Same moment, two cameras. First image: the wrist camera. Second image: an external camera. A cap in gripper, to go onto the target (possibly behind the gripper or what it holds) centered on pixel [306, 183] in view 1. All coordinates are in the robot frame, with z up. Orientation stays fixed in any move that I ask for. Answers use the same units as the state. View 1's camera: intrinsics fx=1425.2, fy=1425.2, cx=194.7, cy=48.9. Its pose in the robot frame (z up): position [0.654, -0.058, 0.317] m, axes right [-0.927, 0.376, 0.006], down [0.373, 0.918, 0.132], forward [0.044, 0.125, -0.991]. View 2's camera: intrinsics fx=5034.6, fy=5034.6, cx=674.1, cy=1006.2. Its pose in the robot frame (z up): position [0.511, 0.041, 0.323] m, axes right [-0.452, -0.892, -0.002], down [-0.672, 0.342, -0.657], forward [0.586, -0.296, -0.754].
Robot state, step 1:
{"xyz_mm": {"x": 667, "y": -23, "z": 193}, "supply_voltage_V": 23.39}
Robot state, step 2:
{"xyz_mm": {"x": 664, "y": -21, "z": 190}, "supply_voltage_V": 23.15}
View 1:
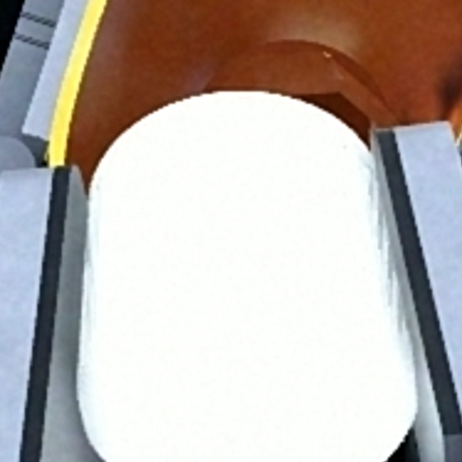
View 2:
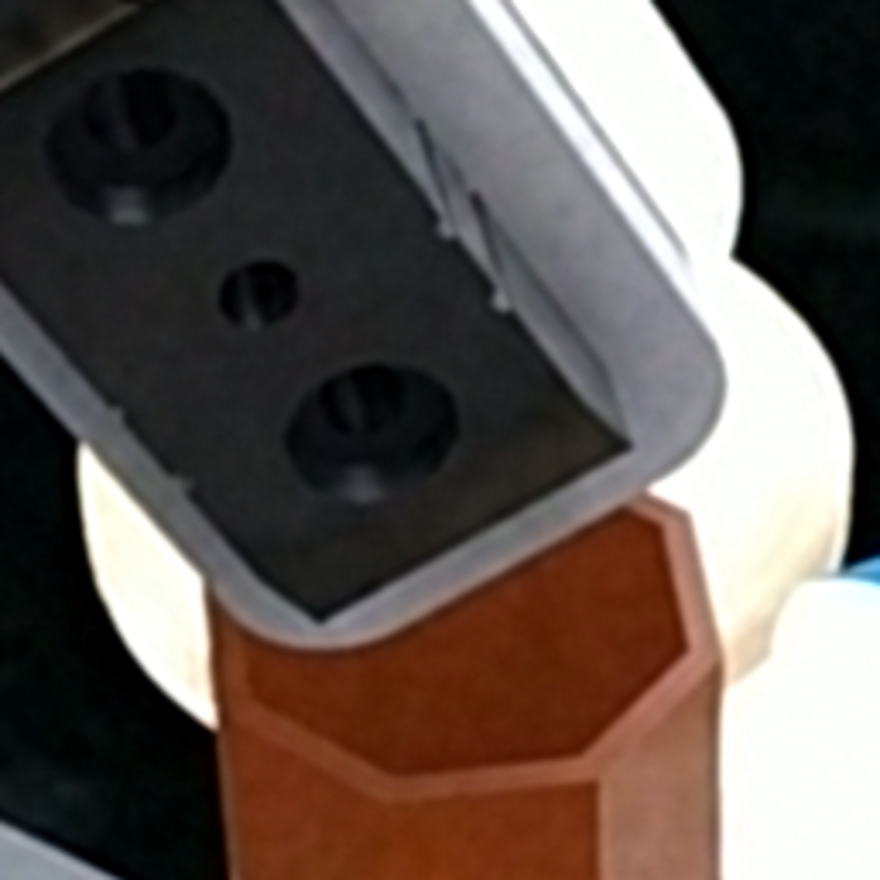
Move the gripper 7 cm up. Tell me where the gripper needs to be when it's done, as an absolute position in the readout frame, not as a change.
{"x": 664, "y": -21, "z": 260}
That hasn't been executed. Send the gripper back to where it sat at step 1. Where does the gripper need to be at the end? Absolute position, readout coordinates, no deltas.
{"x": 667, "y": -23, "z": 193}
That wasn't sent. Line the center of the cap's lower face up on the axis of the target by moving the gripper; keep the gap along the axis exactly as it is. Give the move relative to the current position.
{"x": -7, "y": 3, "z": 0}
